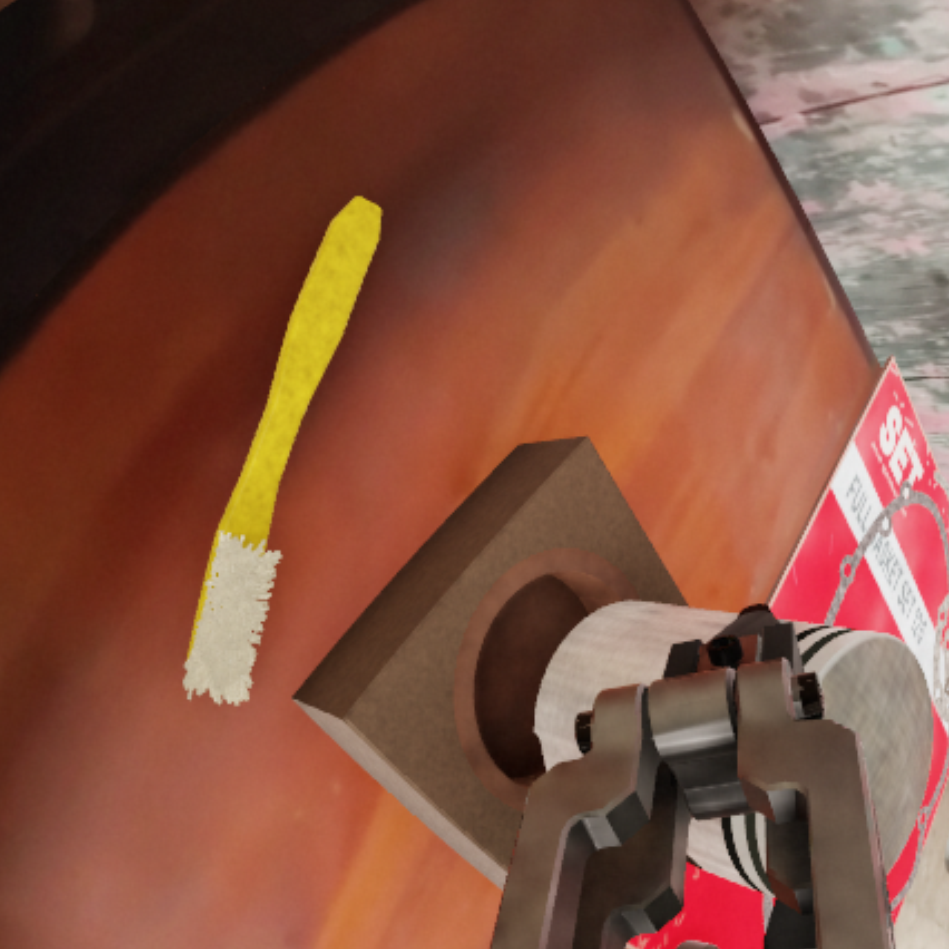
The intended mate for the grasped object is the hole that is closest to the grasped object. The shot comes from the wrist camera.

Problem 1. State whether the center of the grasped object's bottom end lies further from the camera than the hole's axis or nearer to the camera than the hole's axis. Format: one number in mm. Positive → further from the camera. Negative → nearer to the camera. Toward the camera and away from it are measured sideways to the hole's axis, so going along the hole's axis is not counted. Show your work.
Leading end at (627, 713), hole at (565, 683)
Gap along the axis ≈ 15.6 mm
Pushed straight in, it lands at (585, 704)
Its miss has a component of 23.4 px further from the camera
Scale that way ≈ 2.86 px/mm
Offset = 23.4 / 2.86 = 8.2 mm
Answer: 8.2

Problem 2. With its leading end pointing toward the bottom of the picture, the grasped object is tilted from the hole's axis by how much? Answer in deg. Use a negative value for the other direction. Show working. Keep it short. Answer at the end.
Leading end at (627, 713)
50 mm back along its center line: (788, 757)
If it were straight, that would be at (798, 748)
The difference has a component of 10.1 px toward the bottom of the picture
At about 4.79 px/mm, that's 10.1 / 4.79 = 2.1 mm
Its back end leans asin(2.1 / 50) = 2° that way, so its leading end points toward the top of the picture
Answer: -2

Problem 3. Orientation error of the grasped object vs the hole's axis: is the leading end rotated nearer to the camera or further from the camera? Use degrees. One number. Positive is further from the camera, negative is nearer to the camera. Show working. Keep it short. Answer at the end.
Leading end at (627, 713)
50 mm back along its center line: (788, 757)
If it were straight, that would be at (798, 748)
The difference has a component of 8.2 px nearer to the camera
At about 2.51 px/mm, that's 8.2 / 2.51 = 3.3 mm
Its back end leans asin(3.3 / 50) = 4° that way, so its leading end points further from the camera
Answer: 4

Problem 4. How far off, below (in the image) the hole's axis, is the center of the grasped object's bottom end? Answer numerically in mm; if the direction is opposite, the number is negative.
4.3

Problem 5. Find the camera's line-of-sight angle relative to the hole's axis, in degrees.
42°

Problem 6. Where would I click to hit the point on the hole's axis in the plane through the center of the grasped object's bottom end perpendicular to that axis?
(608, 691)
